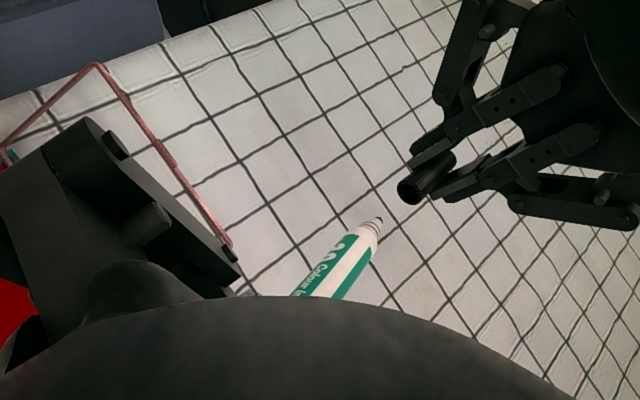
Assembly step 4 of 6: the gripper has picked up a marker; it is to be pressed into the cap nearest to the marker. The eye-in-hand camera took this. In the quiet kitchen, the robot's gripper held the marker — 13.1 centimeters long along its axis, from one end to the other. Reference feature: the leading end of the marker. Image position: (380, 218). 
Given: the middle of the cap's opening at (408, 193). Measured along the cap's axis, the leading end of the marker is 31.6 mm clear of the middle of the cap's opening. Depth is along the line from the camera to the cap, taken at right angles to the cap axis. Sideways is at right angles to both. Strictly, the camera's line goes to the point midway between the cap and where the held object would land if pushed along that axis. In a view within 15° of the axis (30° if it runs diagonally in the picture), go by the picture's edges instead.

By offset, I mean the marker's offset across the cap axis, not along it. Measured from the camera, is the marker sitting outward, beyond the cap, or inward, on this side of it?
Inward
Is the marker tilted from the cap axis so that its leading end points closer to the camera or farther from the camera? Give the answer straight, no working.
farther
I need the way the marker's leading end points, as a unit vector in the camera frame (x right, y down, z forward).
[0.39, -0.32, 0.86]
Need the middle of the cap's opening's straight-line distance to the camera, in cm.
29.3 cm
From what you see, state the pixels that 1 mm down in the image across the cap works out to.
1.8
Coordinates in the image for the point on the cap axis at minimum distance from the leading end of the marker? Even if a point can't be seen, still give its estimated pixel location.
(376, 222)
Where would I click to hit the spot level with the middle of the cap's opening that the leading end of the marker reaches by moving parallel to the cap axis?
(412, 189)
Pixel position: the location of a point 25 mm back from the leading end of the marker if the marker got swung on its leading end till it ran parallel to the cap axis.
(351, 245)
